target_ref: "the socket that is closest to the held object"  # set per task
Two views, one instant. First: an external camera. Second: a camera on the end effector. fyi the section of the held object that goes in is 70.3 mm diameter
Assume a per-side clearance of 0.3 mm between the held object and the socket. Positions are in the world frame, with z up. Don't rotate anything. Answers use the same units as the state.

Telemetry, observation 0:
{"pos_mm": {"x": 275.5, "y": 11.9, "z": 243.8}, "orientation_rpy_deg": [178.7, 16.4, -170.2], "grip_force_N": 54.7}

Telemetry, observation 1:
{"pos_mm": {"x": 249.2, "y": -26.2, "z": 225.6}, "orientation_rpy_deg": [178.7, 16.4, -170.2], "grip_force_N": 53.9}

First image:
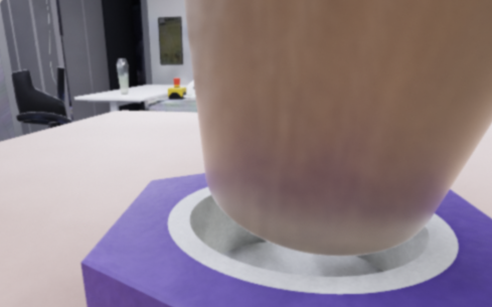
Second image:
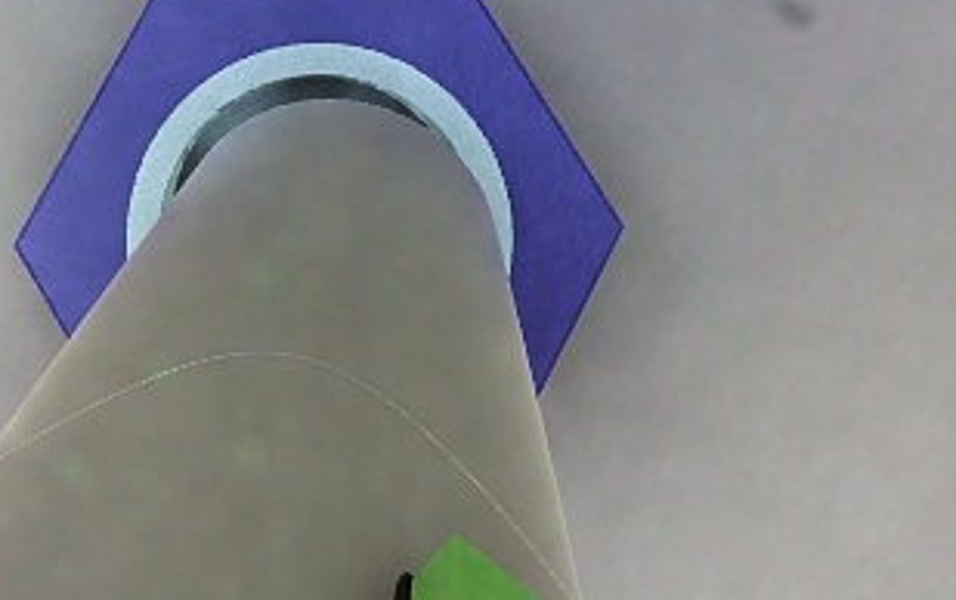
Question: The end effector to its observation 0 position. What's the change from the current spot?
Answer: {"x": 26.3, "y": 38.1, "z": 18.2}
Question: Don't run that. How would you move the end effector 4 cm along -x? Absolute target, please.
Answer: {"x": 209.2, "y": -26.2, "z": 225.6}
